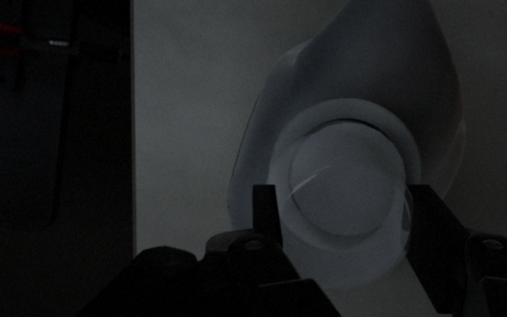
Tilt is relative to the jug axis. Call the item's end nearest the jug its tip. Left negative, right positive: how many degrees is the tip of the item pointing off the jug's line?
-6.0°
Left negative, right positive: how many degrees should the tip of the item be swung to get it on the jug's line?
6.0°
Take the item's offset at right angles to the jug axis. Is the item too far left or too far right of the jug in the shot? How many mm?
Left, 6 mm
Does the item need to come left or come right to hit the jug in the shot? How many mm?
Right, 6 mm
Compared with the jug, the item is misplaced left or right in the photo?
Left
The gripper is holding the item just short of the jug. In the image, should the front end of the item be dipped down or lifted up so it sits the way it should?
down
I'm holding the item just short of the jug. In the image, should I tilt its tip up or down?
Down
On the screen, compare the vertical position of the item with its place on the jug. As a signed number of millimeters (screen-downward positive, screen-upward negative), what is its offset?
+4 mm
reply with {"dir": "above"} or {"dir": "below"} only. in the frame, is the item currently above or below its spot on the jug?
{"dir": "below"}
